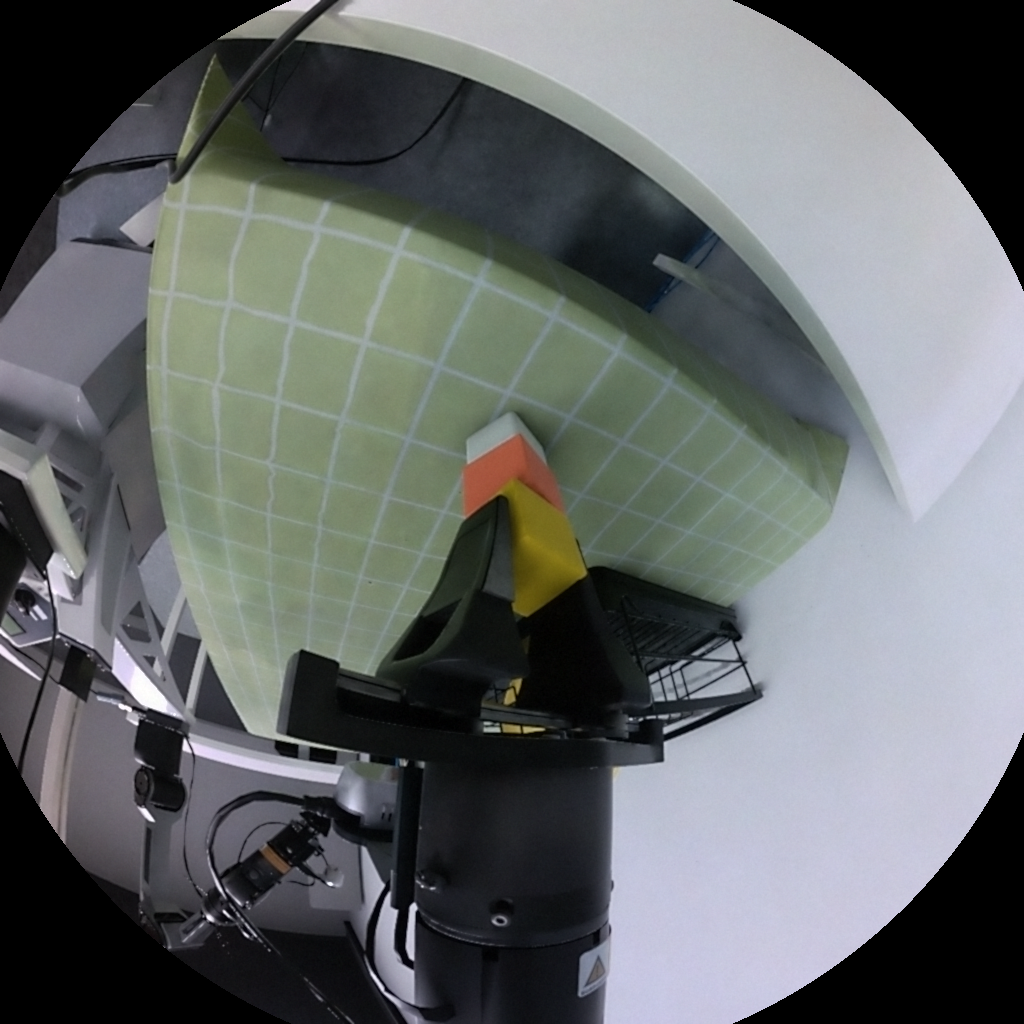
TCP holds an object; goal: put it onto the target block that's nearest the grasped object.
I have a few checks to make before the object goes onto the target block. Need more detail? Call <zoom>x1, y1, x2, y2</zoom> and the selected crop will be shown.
<zoom>390, 420, 610, 640</zoom>
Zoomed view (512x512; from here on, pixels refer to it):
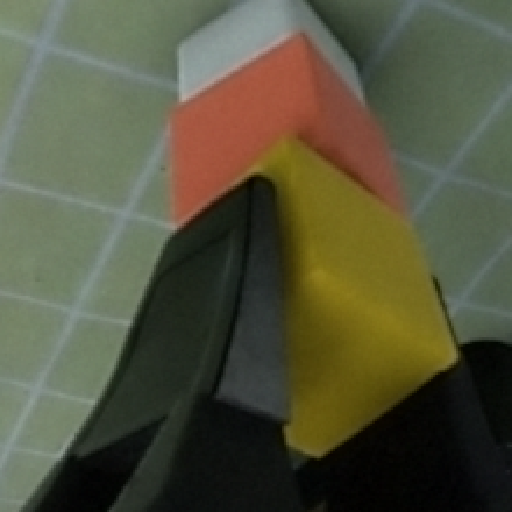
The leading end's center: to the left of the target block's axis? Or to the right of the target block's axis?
left
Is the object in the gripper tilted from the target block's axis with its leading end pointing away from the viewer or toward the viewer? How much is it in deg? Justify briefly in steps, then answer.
Leading end at (290, 235)
30 mm back along its center line: (314, 354)
If it were straight, that would be at (311, 366)
The difference has a component of 10.5 px toward the viewer
At about 3.39 px/mm, that's 10.5 / 3.39 = 3.1 mm
Its back end leans asin(3.1 / 30) = 6° that way, so its leading end points away from the viewer
=> away, 6 deg
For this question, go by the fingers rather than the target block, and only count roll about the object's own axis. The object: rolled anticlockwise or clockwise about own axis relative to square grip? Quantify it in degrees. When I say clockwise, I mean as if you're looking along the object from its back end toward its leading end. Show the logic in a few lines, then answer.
Across its leading end, its midline runs from (230, 287) to (354, 179)
Square in the fingers, that would run from (236, 290) to (348, 176)
So it's rolled about 5° clockwise
=> clockwise, 5 deg
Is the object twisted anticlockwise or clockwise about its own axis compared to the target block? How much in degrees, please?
anticlockwise, 12 deg
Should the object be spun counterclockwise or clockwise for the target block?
Clockwise
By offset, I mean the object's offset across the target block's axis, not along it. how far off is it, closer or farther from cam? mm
closer, 3.8 mm
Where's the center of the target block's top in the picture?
(298, 234)
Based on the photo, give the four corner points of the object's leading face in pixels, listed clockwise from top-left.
(162, 247), (286, 130), (414, 224), (292, 323)
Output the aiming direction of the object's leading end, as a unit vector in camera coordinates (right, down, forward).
[-0.13, -0.63, 0.76]
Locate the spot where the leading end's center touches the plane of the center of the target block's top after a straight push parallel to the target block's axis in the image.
(287, 223)
